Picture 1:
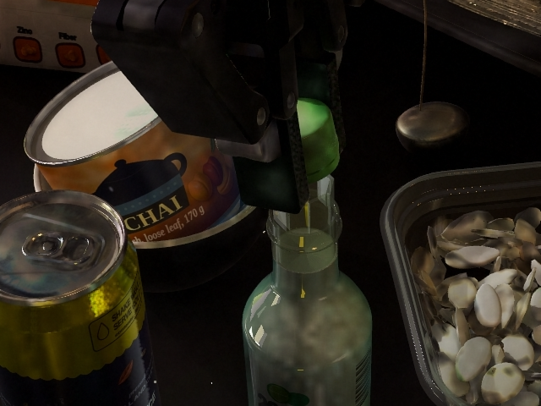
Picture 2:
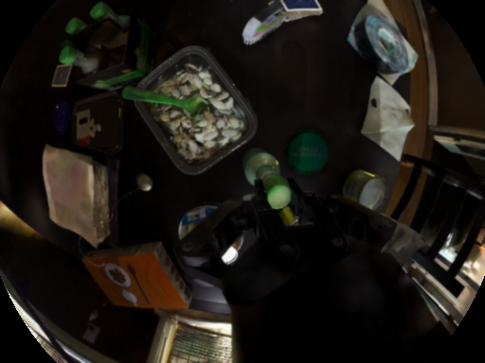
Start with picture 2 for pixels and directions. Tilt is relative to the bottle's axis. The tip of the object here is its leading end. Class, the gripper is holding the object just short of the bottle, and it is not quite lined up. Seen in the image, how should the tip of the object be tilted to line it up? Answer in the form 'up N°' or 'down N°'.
down 10°
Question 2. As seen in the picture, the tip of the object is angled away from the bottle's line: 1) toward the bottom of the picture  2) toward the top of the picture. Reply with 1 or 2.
2
